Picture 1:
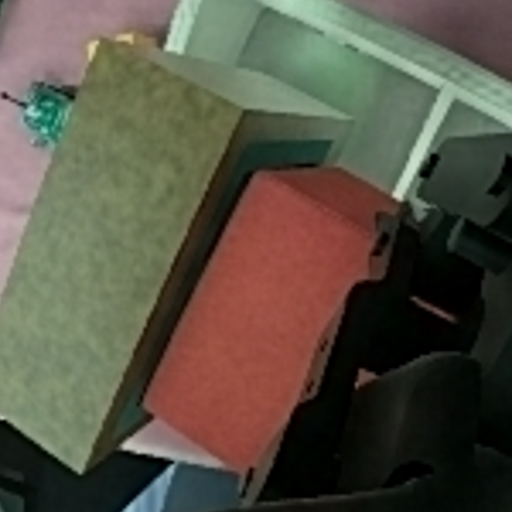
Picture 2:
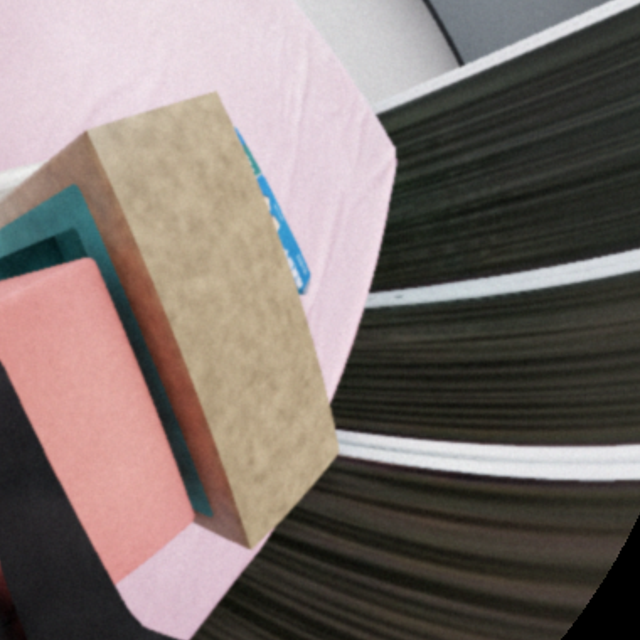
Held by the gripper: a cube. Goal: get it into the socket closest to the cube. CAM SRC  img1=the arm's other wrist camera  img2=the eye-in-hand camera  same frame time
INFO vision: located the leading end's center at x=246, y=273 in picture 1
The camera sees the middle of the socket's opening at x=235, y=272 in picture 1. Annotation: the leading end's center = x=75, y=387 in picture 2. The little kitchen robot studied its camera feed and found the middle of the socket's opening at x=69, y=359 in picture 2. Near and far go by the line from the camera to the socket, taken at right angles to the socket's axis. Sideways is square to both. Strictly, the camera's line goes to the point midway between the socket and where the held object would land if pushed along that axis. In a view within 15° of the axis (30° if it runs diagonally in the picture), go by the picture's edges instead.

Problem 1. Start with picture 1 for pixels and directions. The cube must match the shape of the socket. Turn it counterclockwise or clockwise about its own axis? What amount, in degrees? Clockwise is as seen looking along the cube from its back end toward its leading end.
0°
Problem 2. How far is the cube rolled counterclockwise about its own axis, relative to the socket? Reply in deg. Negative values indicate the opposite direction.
0
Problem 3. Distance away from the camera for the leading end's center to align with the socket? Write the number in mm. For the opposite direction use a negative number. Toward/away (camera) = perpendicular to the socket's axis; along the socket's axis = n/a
11.0
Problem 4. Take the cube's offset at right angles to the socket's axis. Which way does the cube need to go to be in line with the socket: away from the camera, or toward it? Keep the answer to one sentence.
It needs to go away from the camera.
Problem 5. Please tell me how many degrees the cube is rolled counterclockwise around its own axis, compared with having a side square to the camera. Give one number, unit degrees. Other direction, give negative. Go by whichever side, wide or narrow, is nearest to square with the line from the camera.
19
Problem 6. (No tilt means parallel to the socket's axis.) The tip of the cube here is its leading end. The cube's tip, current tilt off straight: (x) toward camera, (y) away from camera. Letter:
y
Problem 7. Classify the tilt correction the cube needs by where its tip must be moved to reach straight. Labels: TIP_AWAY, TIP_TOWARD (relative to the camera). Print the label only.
TIP_TOWARD
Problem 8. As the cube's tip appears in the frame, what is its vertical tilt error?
Tip tilted up
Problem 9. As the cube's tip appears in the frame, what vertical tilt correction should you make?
Tip tilted down
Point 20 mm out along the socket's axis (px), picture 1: x=292, y=306
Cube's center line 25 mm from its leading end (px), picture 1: x=320, y=320
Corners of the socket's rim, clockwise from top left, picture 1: x=244, y=172, x=317, y=161, x=229, y=339, x=135, y=407
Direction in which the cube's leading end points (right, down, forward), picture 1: [-0.83, -0.50, 0.25]
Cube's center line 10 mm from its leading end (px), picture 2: x=46, y=404
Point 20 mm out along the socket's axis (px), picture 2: x=11, y=390
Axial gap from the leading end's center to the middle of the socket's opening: 5.5 mm
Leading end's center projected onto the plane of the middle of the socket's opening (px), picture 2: x=91, y=377
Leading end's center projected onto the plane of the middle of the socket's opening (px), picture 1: x=230, y=263
